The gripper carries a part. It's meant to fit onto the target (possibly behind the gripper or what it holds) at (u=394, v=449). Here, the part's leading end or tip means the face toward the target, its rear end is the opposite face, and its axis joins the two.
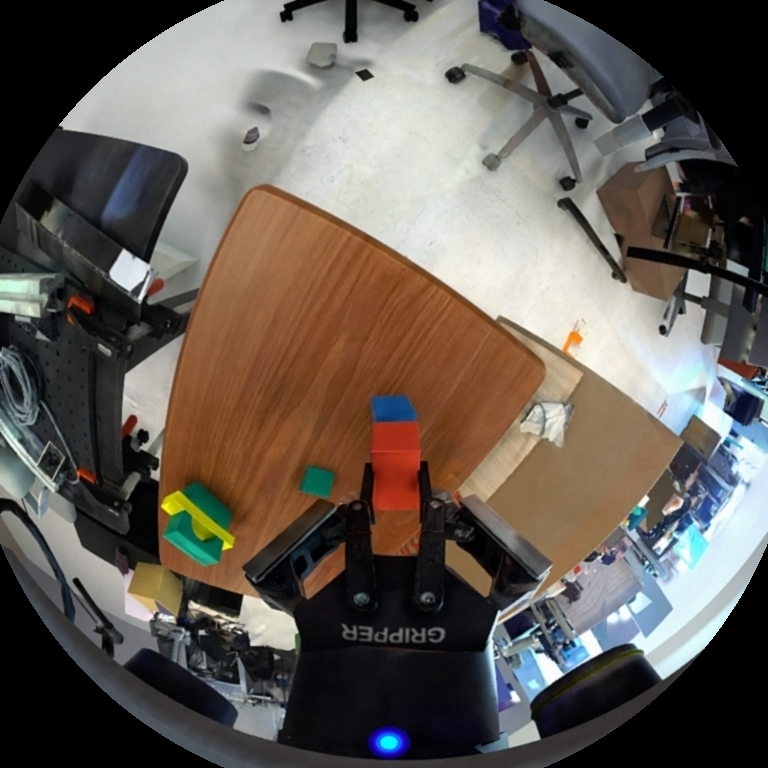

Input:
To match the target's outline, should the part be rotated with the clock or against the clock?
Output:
with
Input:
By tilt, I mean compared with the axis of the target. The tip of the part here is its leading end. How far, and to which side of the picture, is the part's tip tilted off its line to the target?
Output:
12.7° to the right
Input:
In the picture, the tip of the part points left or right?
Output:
right
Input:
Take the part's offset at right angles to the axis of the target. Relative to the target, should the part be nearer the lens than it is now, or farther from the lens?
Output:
Farther
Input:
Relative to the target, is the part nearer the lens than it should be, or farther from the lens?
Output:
Nearer
